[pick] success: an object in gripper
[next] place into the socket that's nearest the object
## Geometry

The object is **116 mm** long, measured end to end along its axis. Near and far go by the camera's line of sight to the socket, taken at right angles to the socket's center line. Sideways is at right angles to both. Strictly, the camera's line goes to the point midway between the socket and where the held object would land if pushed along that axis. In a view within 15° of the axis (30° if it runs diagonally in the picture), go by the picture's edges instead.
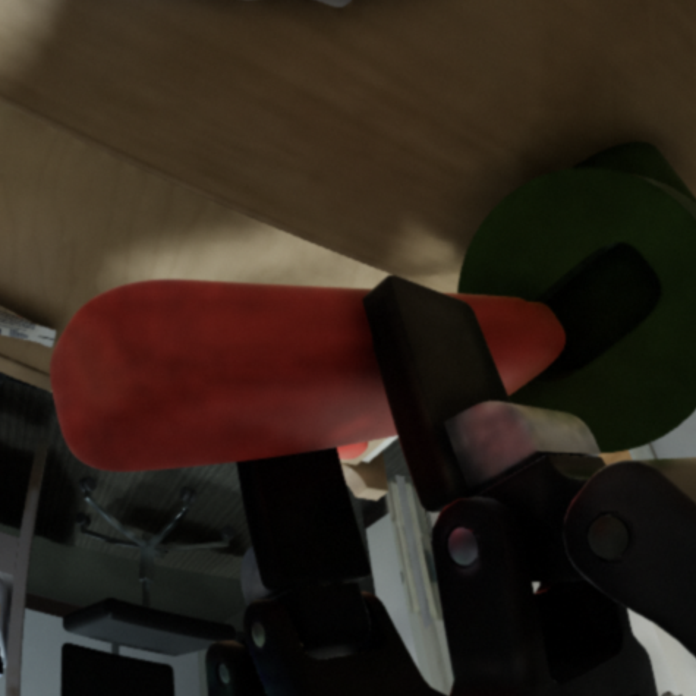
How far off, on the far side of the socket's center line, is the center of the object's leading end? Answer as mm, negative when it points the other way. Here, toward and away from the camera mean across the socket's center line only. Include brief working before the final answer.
Leading end at [501, 361], socket at [581, 315]
Gap along the axis ≈ 6.1 mm
Pushed straight in, it lands at [512, 356]
Its miss has a component of 80.8 px to the far side
Scale that way ≈ 3.32 px/mm
Offset = 80.8 / 3.32 = 24.3 mm
Answer: 24.3
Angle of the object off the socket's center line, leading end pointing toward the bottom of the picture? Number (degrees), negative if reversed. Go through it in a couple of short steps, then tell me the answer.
Leading end at [501, 361]
50 mm back along its center line: [383, 372]
If it were straight, that would be at [386, 410]
The difference has a component of 36.5 px toward the top of the picture
At about 4.93 px/mm, that's 36.5 / 4.93 = 7.4 mm
Its back end leans asin(7.4 / 50) = 9° that way, so its leading end points toward the bottom of the picture
Answer: 9
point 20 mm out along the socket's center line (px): [552, 327]
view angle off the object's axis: 29°
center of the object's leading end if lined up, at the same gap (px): [573, 318]
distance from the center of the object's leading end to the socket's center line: 24.5 mm
